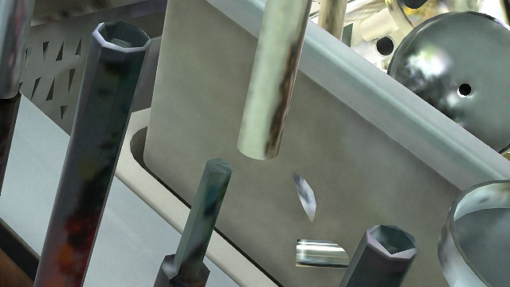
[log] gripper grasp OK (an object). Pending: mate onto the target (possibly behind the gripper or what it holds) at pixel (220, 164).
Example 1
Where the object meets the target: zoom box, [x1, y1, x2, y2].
[170, 20, 370, 220]
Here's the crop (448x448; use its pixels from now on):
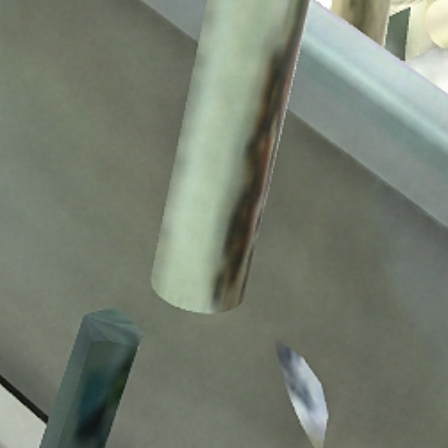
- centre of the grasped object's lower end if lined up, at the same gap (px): (132,258)
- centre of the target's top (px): (112,324)
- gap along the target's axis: 10.7 mm
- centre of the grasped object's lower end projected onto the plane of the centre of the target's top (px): (177,353)
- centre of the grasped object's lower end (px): (197,287)
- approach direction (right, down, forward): [-0.25, 0.81, 0.53]
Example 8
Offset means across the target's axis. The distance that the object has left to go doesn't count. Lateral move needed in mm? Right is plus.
-9.2 mm
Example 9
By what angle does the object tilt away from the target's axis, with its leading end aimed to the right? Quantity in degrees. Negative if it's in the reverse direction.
5
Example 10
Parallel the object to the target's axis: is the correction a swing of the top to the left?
no
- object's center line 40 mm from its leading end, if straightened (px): (280,23)
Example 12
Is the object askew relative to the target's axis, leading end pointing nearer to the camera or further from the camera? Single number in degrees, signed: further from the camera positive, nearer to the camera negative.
-1
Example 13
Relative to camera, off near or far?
Near
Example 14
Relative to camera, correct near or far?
Far
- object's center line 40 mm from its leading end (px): (256,13)
